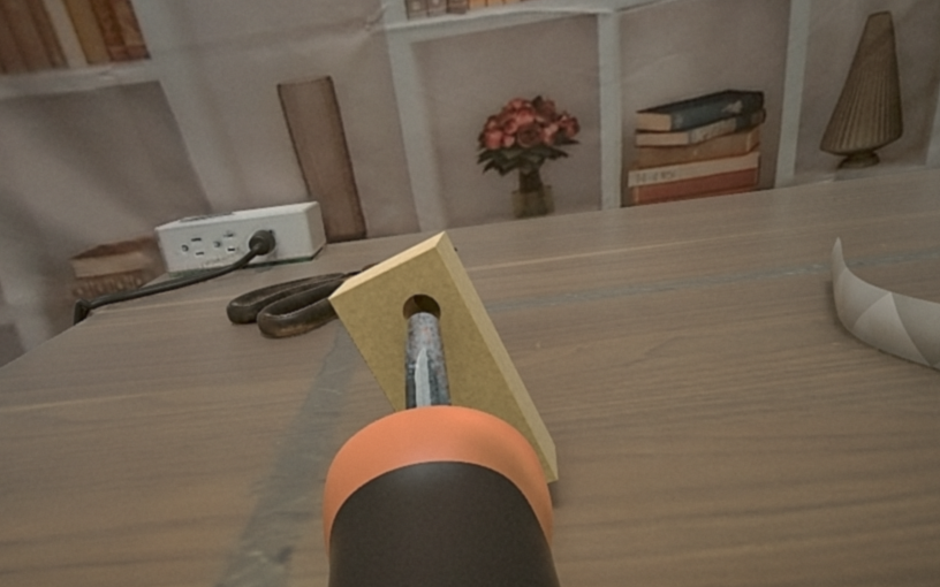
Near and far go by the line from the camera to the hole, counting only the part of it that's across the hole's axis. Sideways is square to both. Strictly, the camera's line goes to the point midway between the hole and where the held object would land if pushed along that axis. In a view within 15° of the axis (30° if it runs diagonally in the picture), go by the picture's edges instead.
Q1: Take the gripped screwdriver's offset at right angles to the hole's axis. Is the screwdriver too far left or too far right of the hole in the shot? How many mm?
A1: Right, 2 mm
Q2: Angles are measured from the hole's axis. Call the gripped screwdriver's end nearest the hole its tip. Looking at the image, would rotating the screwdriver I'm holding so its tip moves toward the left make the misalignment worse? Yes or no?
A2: Yes
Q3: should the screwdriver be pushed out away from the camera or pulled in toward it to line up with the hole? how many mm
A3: pushed out away from the camera, 3 mm
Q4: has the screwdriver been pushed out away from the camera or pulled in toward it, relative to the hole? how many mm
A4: pulled in toward the camera, 3 mm
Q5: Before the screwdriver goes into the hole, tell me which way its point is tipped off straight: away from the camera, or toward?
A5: Toward
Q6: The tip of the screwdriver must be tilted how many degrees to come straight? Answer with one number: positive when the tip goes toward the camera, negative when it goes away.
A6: -3°
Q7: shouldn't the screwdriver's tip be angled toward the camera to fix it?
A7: no
